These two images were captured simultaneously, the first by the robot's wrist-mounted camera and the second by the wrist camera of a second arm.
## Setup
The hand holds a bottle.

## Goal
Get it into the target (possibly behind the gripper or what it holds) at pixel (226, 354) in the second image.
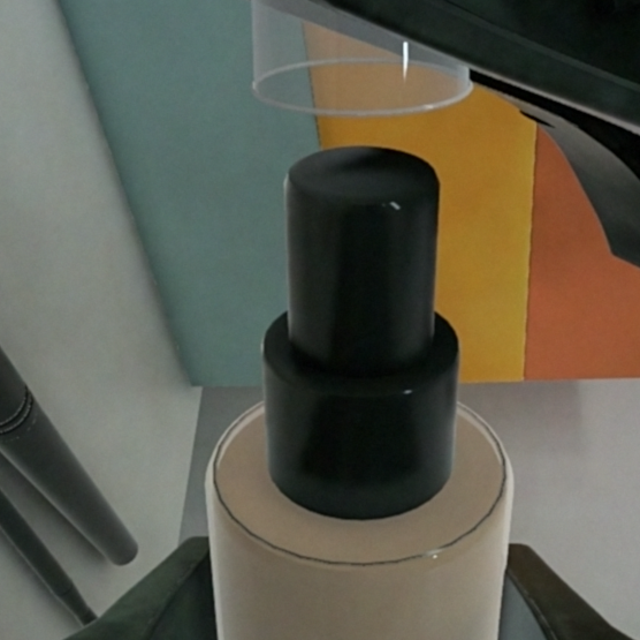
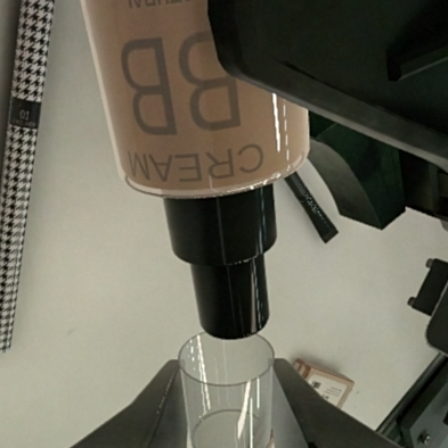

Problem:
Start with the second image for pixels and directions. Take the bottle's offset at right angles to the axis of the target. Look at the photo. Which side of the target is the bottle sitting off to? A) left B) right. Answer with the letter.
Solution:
B
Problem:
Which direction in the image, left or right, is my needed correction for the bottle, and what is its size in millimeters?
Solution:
Left, 2.4 mm
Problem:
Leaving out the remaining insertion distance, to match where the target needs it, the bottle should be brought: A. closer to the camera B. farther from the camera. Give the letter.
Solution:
A
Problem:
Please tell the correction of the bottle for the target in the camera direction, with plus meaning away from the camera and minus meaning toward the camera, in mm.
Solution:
-1.7 mm
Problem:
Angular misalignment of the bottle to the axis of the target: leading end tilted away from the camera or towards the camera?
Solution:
Away
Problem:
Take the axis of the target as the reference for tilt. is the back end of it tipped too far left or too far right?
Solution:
left
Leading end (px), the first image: (362, 169)
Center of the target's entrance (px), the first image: (361, 86)
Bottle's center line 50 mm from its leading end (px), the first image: (359, 536)
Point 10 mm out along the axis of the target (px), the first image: (363, 179)
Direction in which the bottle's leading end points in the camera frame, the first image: [0.02, -0.86, -0.50]
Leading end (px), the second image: (234, 321)
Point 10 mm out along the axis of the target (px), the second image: (224, 318)
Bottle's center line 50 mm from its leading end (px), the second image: (205, 102)
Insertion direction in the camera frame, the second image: [0.05, 0.90, 0.44]
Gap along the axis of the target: 7.9 mm
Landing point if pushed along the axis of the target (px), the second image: (236, 349)
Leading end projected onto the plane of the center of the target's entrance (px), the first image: (361, 93)
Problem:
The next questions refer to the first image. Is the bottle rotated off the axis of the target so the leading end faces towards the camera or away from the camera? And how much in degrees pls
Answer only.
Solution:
Towards, 5°
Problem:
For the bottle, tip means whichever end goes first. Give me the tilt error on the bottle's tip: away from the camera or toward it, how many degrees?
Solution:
Toward the camera, 5°
